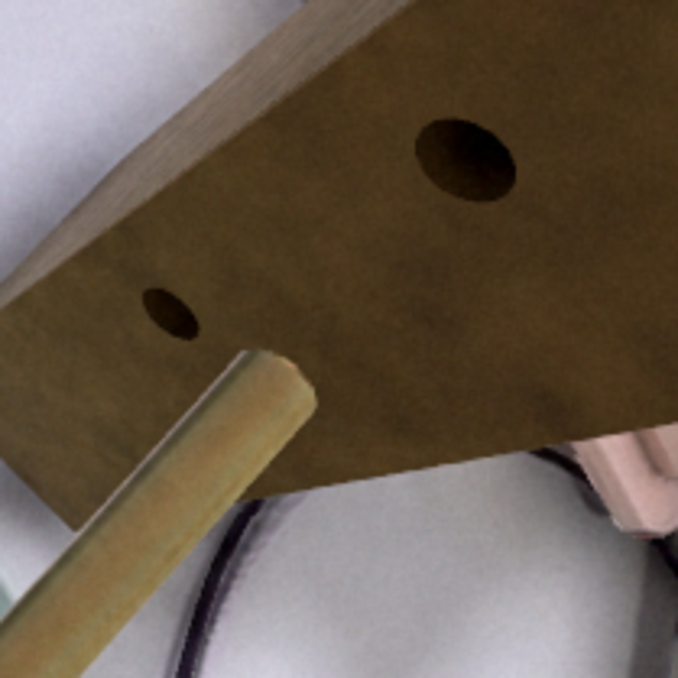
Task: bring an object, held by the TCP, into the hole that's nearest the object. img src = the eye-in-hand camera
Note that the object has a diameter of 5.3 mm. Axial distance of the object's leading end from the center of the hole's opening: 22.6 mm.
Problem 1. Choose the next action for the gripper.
Swing the object's rear end 4.4° towards the camera, pivoting on its leading end. Move the object 4 mm away from the camera. Then slide it straight in.
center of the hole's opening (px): (464, 161)
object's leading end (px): (282, 376)
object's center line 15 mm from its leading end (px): (117, 561)
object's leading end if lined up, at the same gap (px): (259, 396)
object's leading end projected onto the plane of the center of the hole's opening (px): (495, 131)
